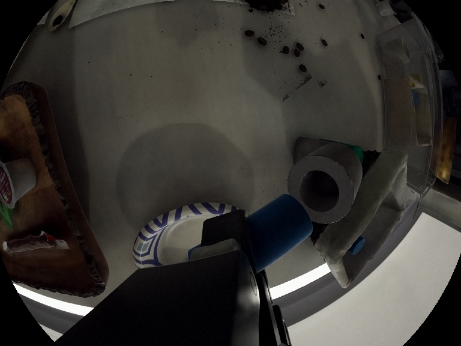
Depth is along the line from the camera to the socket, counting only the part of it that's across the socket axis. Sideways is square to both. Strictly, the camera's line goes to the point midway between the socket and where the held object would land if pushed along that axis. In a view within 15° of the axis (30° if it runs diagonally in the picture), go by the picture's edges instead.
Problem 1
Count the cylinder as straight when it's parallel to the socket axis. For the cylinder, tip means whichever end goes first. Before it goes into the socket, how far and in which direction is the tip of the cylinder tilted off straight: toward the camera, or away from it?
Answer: 24° toward the camera
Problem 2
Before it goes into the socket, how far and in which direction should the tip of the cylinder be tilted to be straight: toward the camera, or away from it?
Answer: 24° away from the camera
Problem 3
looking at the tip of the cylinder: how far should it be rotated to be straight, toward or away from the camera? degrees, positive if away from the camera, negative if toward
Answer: +24°
